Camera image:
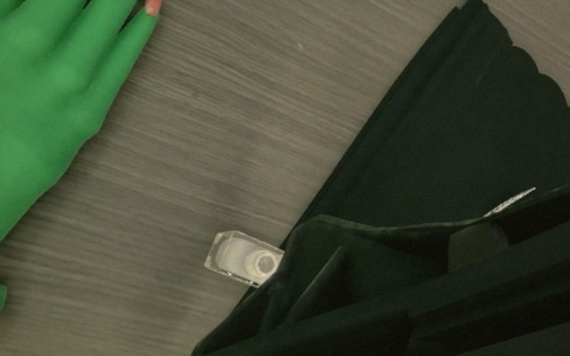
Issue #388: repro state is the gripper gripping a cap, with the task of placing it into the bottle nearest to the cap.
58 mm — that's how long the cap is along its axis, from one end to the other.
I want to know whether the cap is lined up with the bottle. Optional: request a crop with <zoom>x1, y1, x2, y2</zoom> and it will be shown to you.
<zoom>220, 210, 320, 310</zoom>
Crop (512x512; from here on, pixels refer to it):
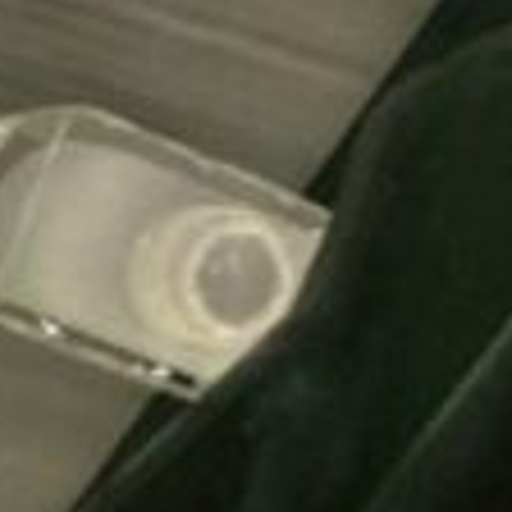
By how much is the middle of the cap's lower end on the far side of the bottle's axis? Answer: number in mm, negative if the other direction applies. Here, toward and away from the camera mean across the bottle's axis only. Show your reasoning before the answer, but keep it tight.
Leading end at [293, 247], bottle at [238, 278]
Gap along the axis ≈ 1.5 mm
Pushed straight in, it lands at [287, 246]
Its miss has a component of 44.3 px further from the camera
Scale that way ≈ 10.98 px/mm
Offset = 44.3 / 10.98 = 4.0 mm
Answer: 4.0
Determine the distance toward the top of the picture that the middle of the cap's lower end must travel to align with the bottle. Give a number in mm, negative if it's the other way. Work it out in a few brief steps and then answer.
Leading end at [293, 247], bottle at [238, 278]
Gap along the axis ≈ 1.5 mm
Pushed straight in, it lands at [287, 246]
Its miss has a component of 37.6 px toward the top of the picture
Scale that way ≈ 12.0 px/mm
Offset = 37.6 / 12.0 = 3.1 mm
Answer: -3.1
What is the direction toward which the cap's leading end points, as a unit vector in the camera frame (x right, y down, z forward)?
[-0.55, 0.09, 0.83]
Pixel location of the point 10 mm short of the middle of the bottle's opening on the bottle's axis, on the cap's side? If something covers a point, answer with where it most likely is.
[282, 284]
